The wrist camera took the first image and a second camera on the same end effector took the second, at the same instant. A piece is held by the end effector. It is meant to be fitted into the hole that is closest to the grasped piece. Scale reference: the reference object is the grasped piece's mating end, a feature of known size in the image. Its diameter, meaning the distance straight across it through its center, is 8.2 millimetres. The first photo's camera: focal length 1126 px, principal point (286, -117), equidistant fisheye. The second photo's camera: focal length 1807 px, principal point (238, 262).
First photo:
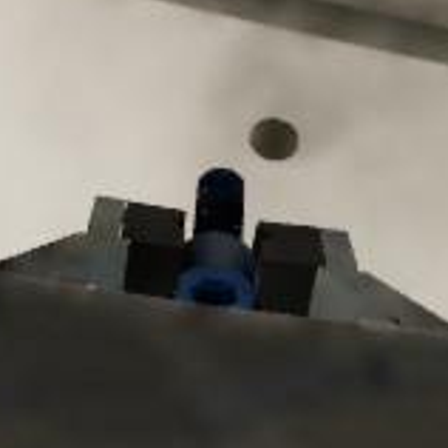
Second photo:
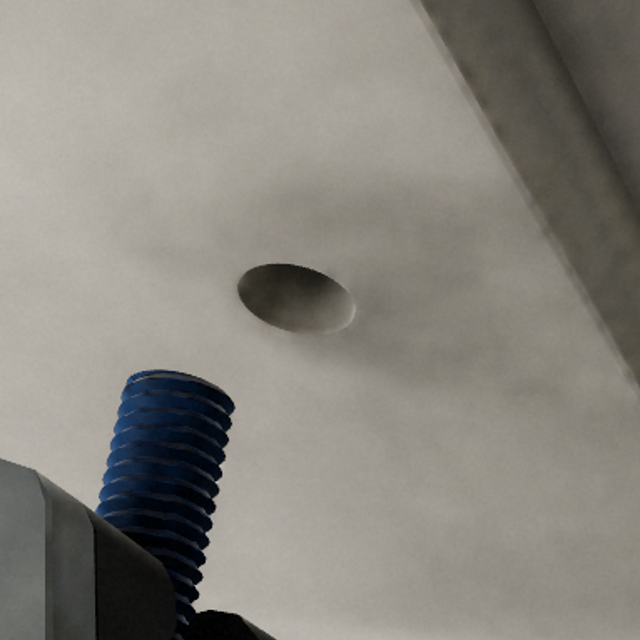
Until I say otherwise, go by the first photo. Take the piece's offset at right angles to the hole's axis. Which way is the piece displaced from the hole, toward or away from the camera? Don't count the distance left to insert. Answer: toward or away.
away
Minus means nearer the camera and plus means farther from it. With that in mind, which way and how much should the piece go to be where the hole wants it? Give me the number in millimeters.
-3.1 mm
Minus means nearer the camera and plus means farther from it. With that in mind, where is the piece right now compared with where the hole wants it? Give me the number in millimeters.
+3.1 mm
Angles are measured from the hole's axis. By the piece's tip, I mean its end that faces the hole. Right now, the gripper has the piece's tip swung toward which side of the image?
Left
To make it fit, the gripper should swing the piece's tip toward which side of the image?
Right
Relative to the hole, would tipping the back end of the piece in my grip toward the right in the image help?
No
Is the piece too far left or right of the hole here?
left
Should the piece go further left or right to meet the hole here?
right
